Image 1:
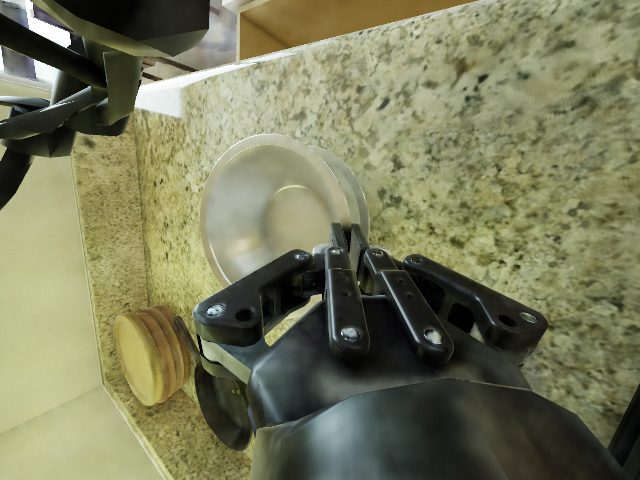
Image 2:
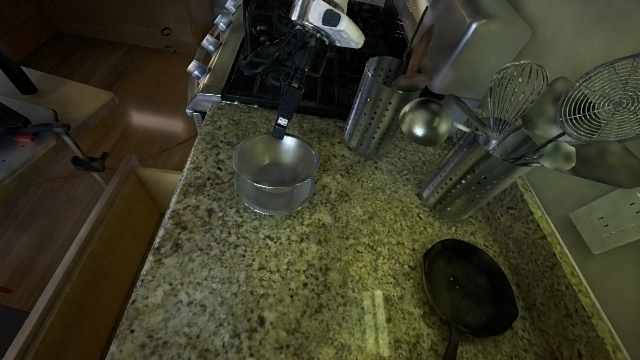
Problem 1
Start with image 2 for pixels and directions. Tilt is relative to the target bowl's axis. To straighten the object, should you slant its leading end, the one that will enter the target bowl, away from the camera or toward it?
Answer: away
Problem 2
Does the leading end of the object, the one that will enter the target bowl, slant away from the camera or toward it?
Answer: toward
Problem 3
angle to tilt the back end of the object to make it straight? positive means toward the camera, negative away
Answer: +8.9°
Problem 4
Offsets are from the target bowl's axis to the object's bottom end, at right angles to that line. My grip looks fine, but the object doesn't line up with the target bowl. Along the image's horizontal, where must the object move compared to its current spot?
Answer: To the left of it.
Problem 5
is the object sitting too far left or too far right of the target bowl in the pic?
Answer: too far right
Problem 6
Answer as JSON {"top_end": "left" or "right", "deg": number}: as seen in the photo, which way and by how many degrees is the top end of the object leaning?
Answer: {"top_end": "left", "deg": 2.5}
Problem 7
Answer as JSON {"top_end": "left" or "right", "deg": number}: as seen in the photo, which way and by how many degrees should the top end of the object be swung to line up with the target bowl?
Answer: {"top_end": "right", "deg": 2.5}
